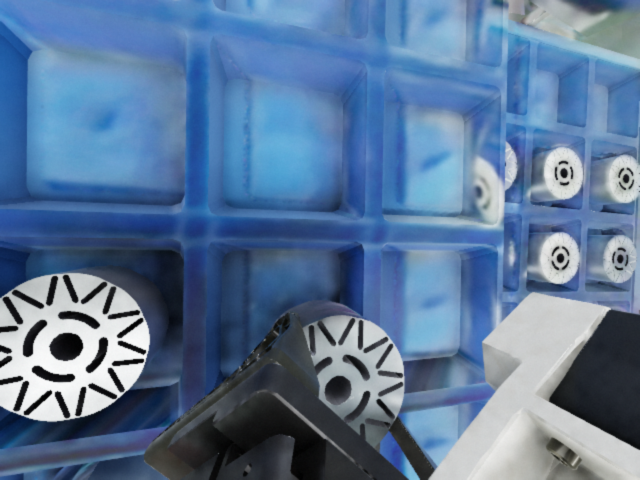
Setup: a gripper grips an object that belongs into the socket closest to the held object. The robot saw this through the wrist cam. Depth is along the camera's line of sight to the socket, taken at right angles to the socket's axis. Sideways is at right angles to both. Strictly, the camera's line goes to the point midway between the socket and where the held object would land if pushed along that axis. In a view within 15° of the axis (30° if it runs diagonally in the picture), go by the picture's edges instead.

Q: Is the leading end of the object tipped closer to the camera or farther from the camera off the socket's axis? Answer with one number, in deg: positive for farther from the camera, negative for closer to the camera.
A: 1

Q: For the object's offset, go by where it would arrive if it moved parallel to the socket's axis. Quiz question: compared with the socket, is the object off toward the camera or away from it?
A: Away from it

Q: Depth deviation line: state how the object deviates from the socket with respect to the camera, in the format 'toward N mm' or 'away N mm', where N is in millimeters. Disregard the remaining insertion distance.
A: away 27.4 mm
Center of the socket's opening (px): (290, 324)
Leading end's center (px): (318, 358)
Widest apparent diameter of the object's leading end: 122 px
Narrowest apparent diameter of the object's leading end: 108 px
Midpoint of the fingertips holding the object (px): (334, 363)
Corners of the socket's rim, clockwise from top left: (207, 238), (364, 241), (361, 397), (204, 418)
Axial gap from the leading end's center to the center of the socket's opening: 4.8 mm
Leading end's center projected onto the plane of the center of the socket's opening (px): (316, 355)
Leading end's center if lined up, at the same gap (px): (291, 326)
